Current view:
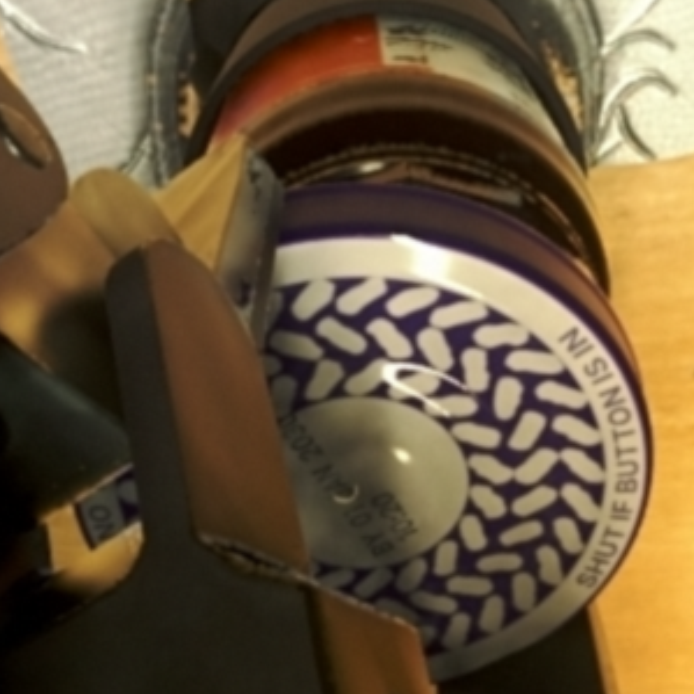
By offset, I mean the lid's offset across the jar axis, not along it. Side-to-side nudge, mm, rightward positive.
6 mm
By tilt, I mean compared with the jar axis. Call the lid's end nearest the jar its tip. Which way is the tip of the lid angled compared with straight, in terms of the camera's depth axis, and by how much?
Toward the camera, 3.7°
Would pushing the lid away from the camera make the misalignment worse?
No
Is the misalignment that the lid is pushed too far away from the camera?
No
